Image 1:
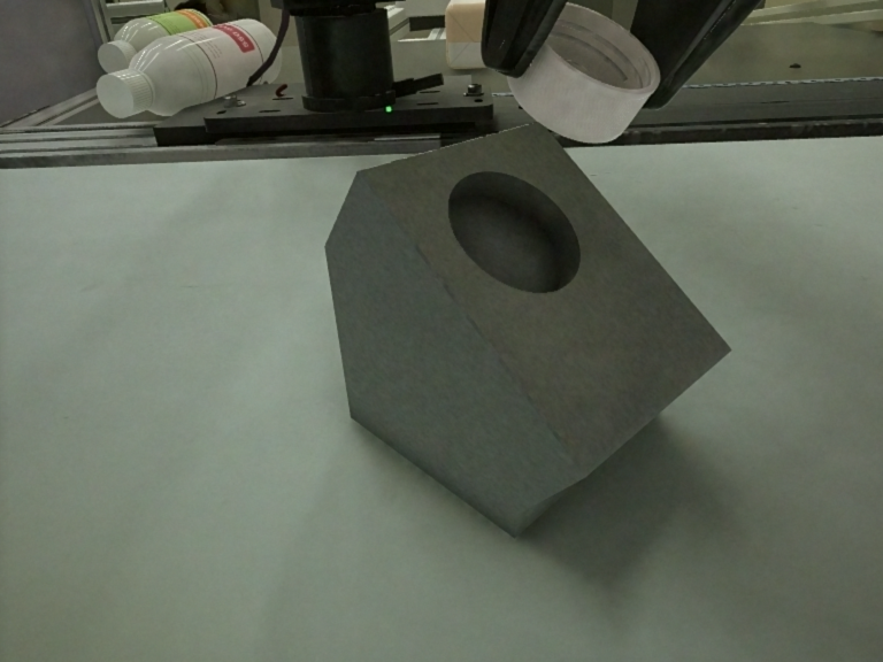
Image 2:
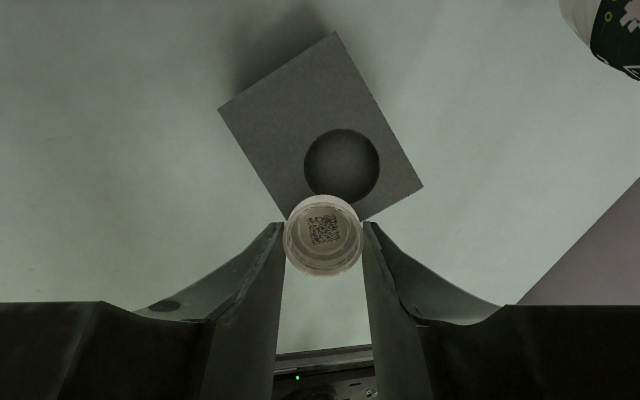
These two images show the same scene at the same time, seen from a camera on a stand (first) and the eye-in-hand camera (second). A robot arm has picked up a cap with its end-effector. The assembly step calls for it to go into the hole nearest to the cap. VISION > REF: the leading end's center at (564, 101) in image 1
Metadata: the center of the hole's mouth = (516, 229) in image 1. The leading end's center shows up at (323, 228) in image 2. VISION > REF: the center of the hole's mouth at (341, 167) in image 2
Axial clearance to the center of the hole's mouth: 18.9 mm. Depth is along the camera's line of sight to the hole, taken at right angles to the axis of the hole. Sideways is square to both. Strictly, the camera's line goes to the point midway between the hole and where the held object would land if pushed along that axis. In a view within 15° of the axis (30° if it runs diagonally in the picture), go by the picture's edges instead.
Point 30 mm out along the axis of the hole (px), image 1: (594, 131)
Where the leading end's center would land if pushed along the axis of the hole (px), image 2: (326, 217)
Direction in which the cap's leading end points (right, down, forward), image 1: [-0.34, 0.55, 0.76]
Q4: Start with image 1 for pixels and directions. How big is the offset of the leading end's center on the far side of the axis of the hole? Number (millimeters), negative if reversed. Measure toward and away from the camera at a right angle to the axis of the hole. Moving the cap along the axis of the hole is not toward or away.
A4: 22.0
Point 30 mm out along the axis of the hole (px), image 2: (339, 176)
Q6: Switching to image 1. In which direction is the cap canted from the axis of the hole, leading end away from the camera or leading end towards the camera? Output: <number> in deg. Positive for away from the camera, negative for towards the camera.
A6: -1
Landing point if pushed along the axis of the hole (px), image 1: (522, 160)
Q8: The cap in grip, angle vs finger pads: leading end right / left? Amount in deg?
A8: 0°
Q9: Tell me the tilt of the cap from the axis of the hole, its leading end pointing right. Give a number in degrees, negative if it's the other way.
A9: 5
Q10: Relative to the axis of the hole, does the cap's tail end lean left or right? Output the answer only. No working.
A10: Left
